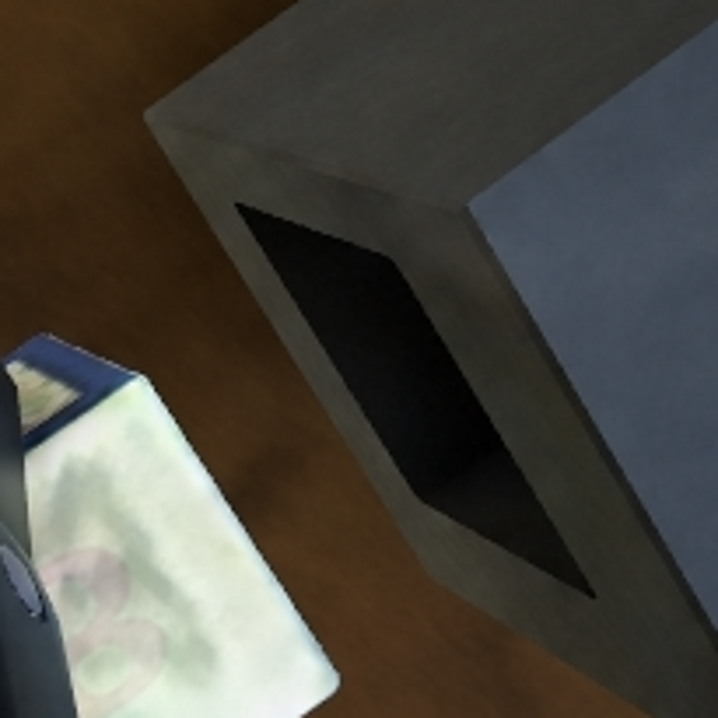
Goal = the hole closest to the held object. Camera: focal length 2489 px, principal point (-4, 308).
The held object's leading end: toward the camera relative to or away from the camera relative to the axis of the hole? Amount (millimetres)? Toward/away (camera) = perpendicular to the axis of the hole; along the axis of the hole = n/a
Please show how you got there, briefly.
Leading end at (187, 496), hole at (406, 390)
Gap along the axis ≈ 22.2 mm
Pushed straight in, it lands at (402, 338)
Its miss has a component of 28.5 px toward the camera
Scale that way ≈ 2.84 px/mm
Offset = 28.5 / 2.84 = 10.0 mm
Final answer: 10.0 mm toward
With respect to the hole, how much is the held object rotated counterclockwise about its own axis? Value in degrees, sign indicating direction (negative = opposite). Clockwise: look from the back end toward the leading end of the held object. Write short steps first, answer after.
Across its leading end, its midline runs from (90, 346) to (282, 642)
Matched to the hole, that would run from (94, 349) to (277, 638)
So it's rolled about 5° counterclockwise
Final answer: 5
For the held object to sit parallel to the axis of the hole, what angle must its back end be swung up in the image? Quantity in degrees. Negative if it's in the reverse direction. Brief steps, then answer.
Leading end at (187, 496)
10 mm back along its center line: (88, 568)
If it were straight, that would be at (89, 569)
The difference has a component of 1.6 px up in the image
At about 12.45 px/mm, that's 1.6 / 12.45 = 0.1 mm
Its back end leans asin(0.1 / 10) = 1° that way, so its leading end points down in the image
Final answer: -1
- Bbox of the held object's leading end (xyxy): [43, 326, 349, 687]
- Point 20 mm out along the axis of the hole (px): (221, 527)
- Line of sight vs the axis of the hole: 77°
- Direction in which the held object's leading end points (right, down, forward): [0.81, -0.57, 0.13]
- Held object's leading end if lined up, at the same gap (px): (201, 542)
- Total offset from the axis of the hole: 10.7 mm
